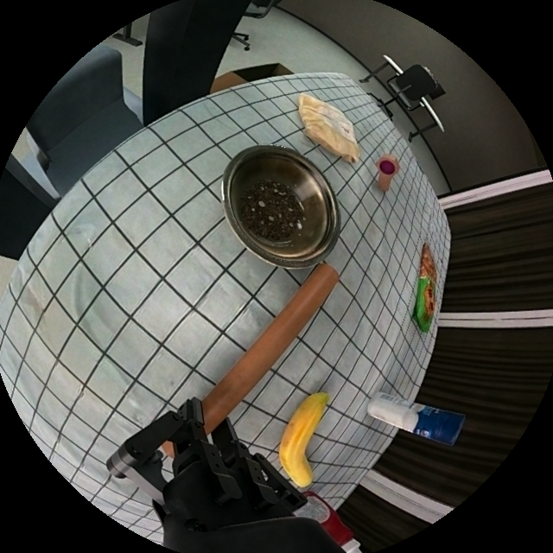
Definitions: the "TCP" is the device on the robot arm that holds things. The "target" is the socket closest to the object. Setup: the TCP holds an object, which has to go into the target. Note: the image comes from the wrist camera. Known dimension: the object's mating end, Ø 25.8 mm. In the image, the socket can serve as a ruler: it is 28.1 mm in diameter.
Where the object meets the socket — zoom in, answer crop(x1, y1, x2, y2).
crop(240, 40, 520, 320)
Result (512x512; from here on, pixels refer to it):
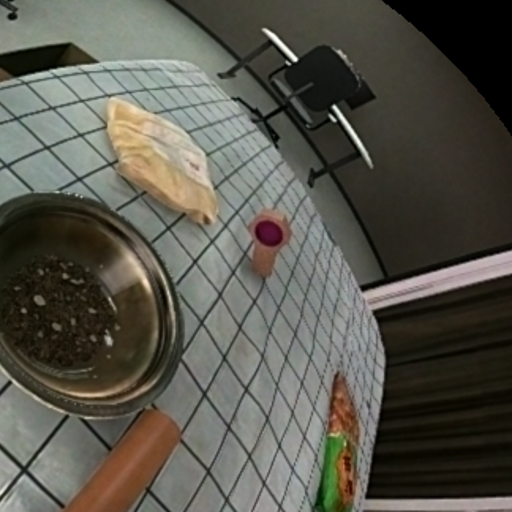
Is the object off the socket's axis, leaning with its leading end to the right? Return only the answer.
Yes
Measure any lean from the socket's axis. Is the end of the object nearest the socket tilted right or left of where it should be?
right
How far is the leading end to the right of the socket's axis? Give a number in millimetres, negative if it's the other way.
-7.4
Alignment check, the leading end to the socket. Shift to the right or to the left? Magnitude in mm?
Right, 7.4 mm
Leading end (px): [162, 425]
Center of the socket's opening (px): [268, 233]
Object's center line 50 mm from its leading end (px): [109, 494]
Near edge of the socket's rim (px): [273, 222]
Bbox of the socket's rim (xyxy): [255, 221, 282, 246]
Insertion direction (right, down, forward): [0.54, -0.76, 0.35]
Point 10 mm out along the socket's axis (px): [267, 237]
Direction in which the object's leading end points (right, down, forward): [0.63, -0.70, 0.33]
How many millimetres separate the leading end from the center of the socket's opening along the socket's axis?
Hard to tell at this size: about 220 to 261 mm. A closer look would help.
